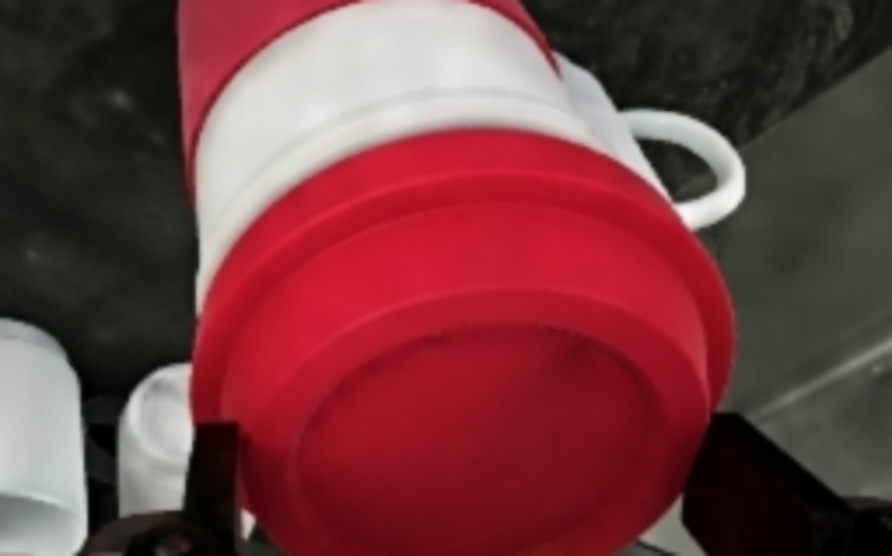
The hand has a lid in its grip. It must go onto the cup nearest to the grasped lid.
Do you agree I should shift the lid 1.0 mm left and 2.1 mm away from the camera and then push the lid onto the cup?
Not yet. Swing the lid's rear end 4° right and 14° away from the camera, pivoting on its leading end. Then make that move, and guide it straight on.
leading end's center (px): [447, 353]
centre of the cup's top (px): [423, 297]
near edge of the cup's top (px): [369, 137]
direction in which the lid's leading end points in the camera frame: [-0.04, -0.66, 0.75]
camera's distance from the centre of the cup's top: 19.3 cm
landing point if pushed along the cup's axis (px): [426, 289]
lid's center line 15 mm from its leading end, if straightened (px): [469, 419]
